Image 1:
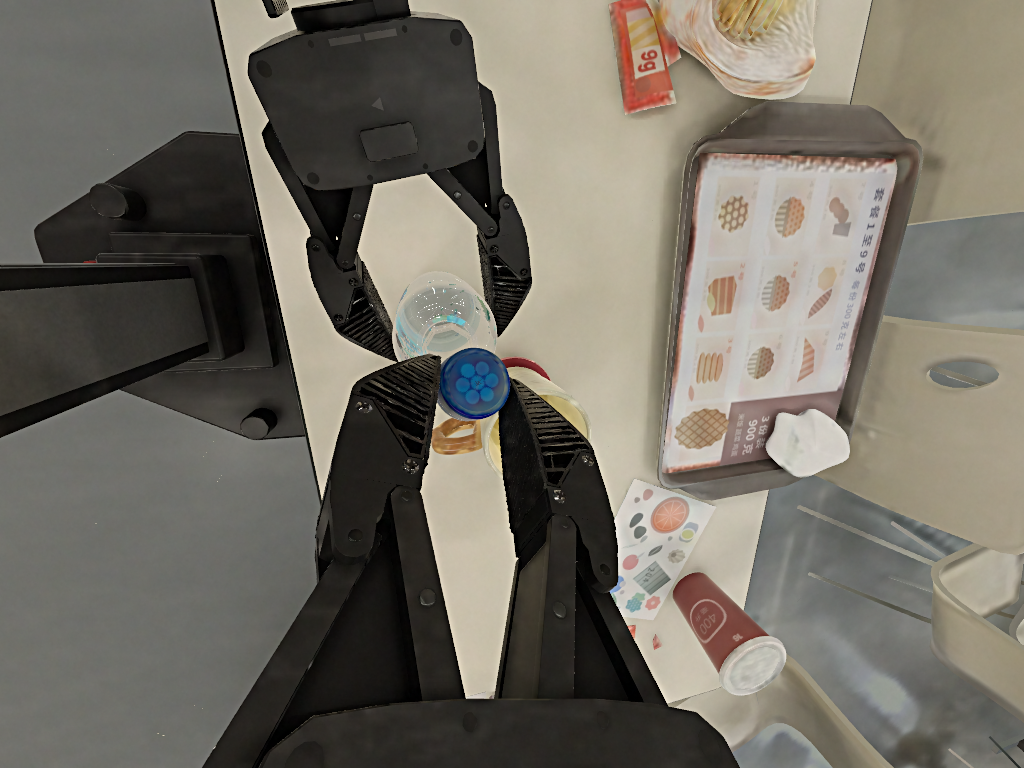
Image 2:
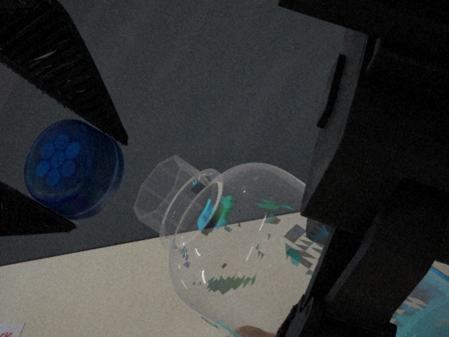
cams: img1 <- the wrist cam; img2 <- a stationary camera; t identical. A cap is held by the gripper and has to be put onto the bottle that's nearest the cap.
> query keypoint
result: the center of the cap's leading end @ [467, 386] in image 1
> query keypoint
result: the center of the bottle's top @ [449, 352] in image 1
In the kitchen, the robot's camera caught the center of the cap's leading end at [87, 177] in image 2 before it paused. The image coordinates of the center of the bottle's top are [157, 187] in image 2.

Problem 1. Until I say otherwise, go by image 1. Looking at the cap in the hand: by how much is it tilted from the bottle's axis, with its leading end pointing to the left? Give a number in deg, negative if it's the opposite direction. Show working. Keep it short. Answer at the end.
Leading end at [467, 386]
10 mm back along its center line: [473, 384]
If it were straight, that would be at [469, 393]
The difference has a component of 4.3 px to the right
At about 2.33 px/mm, that's 4.3 / 2.33 = 1.8 mm
Its tail end leans asin(1.8 / 10) = 10° that way, so its leading end points to the left
Final answer: 10
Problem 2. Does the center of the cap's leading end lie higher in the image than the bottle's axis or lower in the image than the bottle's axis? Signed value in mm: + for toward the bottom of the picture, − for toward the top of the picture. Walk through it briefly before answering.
Leading end at [467, 386], bottle at [449, 352]
Gap along the axis ≈ 19.8 mm
Pushed straight on, it lands at [463, 374]
Its miss has a component of 22.6 px toward the bottom of the picture
Scale that way ≈ 1.96 px/mm
Offset = 22.6 / 1.96 = 11.5 mm
Final answer: 11.5
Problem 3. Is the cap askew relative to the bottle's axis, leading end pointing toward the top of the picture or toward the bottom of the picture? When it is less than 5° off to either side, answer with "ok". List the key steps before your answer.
Leading end at [467, 386]
10 mm back along its center line: [473, 384]
If it were straight, that would be at [469, 393]
The difference has a component of 8.5 px toward the top of the picture
At about 2.21 px/mm, that's 8.5 / 2.21 = 3.8 mm
Its tail end leans asin(3.8 / 10) = 22° that way, so its leading end points toward the bottom of the picture
Final answer: Down
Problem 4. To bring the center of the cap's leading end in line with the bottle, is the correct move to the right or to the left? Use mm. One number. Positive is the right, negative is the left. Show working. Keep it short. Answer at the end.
Leading end at [467, 386], bottle at [449, 352]
Gap along the axis ≈ 19.8 mm
Pushed straight on, it lands at [463, 374]
Its miss has a component of 13.2 px to the right
Scale that way ≈ 2.04 px/mm
Offset = 13.2 / 2.04 = 6.5 mm
Final answer: -6.5
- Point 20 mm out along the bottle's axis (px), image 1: [451, 362]
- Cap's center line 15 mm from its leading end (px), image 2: [60, 161]
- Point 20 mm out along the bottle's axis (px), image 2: [111, 156]
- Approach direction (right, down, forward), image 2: [0.74, 0.52, 0.43]
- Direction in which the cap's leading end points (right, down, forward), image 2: [0.52, 0.35, 0.78]
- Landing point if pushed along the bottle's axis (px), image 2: [132, 206]
